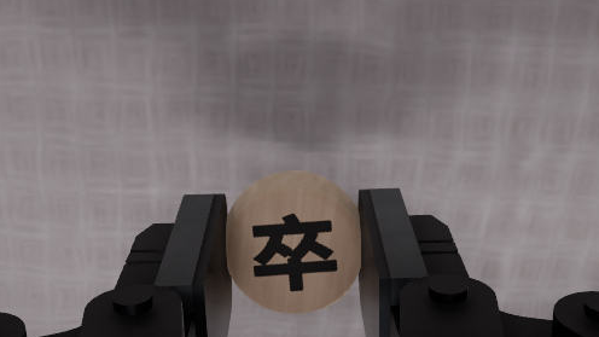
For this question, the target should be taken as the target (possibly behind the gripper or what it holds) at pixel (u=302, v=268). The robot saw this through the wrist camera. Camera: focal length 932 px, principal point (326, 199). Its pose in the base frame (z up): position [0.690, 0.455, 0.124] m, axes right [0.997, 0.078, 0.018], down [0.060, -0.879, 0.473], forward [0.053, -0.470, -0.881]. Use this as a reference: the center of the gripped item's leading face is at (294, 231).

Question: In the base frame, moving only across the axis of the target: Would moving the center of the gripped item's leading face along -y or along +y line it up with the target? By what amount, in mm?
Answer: 19.7 mm -y
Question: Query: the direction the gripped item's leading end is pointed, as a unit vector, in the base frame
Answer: [0.00, -0.18, -0.98]
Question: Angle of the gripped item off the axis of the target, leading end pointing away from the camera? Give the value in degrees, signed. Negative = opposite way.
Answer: 10
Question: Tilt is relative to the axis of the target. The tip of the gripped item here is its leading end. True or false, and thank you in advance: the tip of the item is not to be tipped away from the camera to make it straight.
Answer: True
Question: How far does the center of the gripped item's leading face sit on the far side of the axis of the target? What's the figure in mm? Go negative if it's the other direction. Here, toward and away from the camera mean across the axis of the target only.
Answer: -19.8
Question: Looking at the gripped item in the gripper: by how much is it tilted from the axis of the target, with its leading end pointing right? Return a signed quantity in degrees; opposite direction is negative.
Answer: -1
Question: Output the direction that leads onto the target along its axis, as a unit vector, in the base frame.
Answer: [0.00, 0.00, -1.00]
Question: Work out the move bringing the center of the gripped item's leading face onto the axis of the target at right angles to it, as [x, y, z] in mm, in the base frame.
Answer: [2.7, -19.7, 0.0]
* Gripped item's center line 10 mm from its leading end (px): (294, 251)
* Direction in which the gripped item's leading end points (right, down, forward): [-0.03, -0.31, 0.95]
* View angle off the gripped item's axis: 20 deg
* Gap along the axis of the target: 18.9 mm
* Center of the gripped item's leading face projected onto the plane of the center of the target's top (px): (295, 182)
